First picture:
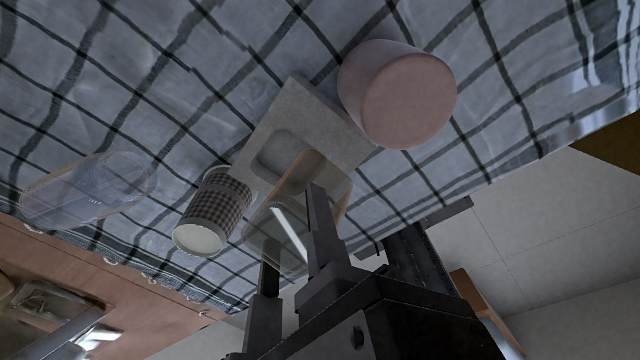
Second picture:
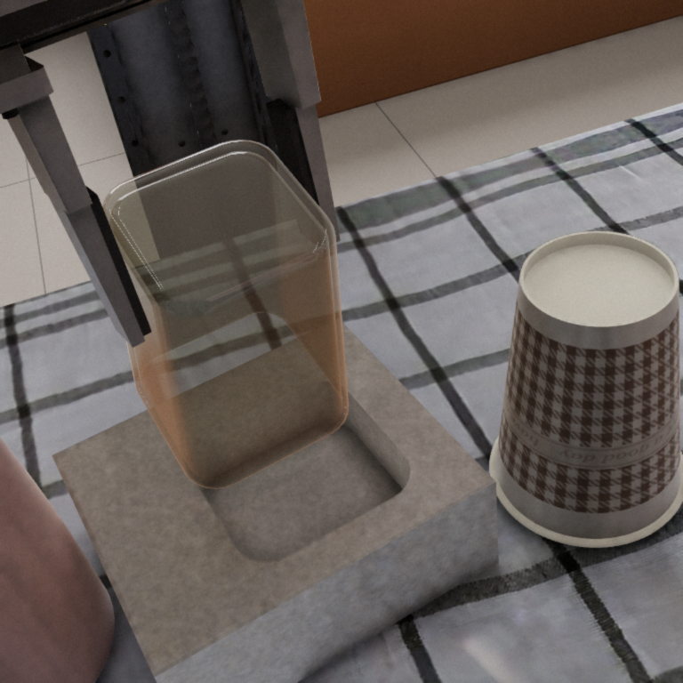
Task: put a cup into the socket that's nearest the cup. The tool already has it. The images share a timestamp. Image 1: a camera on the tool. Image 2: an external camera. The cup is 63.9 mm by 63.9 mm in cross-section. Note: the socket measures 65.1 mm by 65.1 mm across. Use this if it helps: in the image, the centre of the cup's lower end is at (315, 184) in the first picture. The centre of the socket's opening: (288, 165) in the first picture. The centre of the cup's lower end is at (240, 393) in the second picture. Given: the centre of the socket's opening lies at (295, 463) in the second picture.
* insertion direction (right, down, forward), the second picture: [0.13, 0.74, 0.66]
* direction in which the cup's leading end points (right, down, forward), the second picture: [-0.01, 0.60, 0.80]

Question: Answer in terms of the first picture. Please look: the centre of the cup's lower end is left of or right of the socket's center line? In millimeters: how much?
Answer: 30.8 mm right

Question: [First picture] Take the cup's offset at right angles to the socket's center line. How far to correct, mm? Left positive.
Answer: 30.8 mm

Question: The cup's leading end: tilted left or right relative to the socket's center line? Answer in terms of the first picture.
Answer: right

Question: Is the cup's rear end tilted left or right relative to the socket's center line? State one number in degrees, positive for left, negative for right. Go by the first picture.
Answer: 13
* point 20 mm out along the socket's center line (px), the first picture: (285, 174)
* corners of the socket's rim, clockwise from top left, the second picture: (174, 448), (330, 371), (425, 479), (252, 575)

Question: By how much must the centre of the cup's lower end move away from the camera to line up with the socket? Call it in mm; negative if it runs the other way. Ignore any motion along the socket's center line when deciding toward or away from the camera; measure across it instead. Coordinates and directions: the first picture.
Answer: -13.0

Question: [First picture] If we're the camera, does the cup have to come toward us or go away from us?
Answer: toward us
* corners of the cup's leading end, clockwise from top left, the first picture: (309, 142), (358, 183), (319, 220), (275, 185)

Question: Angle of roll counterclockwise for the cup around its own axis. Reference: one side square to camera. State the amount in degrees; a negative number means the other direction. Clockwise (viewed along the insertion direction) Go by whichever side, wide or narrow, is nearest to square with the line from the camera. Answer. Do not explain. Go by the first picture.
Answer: -13
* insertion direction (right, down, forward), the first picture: [0.01, -0.54, 0.84]
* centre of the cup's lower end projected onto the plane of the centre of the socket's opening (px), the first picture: (315, 179)
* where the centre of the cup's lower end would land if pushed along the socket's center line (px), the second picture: (246, 411)

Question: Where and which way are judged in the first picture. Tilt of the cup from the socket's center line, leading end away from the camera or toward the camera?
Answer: away

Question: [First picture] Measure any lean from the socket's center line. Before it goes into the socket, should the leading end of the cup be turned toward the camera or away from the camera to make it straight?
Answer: toward
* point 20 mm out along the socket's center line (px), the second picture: (285, 424)
